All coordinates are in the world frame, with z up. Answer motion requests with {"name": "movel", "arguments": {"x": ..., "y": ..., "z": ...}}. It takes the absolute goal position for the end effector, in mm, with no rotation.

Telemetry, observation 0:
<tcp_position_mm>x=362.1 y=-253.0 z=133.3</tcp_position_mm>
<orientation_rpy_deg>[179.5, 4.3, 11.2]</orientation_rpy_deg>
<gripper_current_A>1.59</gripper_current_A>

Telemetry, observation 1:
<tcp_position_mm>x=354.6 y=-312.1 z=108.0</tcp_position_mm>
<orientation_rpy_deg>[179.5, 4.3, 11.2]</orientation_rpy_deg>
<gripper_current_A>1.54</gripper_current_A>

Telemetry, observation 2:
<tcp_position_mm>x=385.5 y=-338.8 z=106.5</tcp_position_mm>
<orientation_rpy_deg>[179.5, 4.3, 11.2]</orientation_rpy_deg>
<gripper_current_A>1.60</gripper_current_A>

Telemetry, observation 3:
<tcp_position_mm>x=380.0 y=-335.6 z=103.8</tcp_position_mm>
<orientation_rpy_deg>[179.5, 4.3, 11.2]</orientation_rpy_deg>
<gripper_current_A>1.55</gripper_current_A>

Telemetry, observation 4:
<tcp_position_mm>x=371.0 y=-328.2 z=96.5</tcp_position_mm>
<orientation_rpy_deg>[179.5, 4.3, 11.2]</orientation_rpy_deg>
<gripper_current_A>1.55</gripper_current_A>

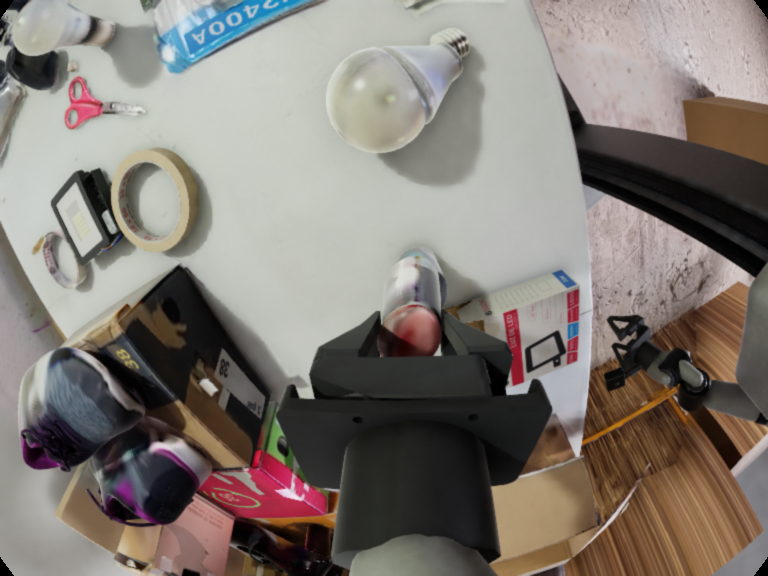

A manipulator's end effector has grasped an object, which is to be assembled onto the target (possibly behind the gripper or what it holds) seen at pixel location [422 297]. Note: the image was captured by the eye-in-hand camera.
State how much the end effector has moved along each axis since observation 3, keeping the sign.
x=-9.0 y=7.4 z=-7.3
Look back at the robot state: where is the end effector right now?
x=371.0 y=-328.2 z=96.5
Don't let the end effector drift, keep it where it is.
{"name": "movel", "arguments": {"x": 371.0, "y": -328.2, "z": 96.5}}
